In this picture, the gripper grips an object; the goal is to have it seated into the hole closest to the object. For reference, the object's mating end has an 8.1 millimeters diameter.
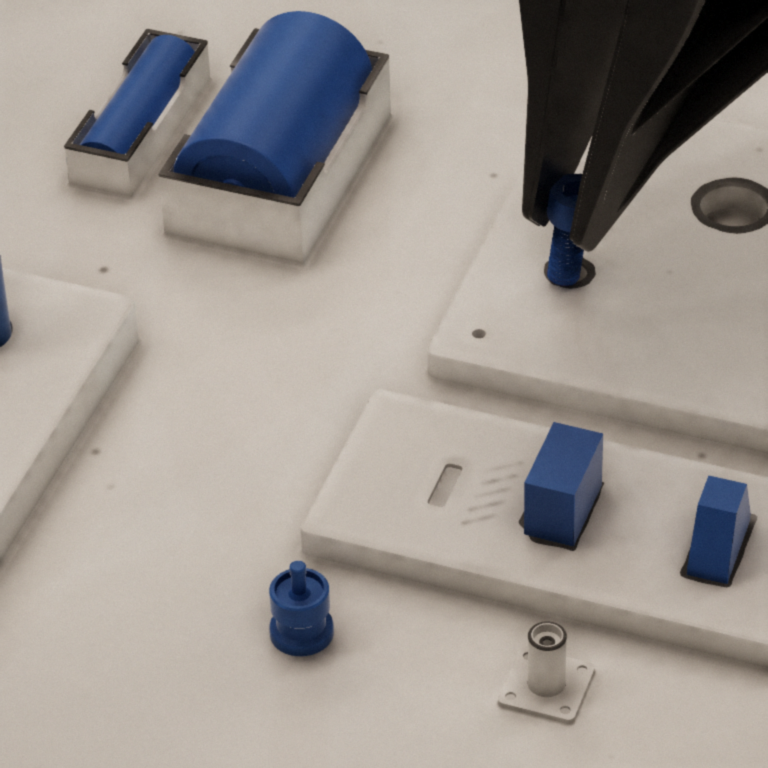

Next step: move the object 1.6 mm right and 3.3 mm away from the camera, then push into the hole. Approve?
Not yet. Tilt the object's rear end 6 degrees left and 3 degrees away from the camera, pivoting on its leading end. Then make that move, and push it straight in.
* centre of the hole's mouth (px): [569, 271]
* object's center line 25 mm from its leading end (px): [574, 202]
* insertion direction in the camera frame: [0.03, 0.74, 0.68]
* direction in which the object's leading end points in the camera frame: [-0.07, 0.69, 0.72]
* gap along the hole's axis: 1.1 mm
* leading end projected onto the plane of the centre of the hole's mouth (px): [563, 279]
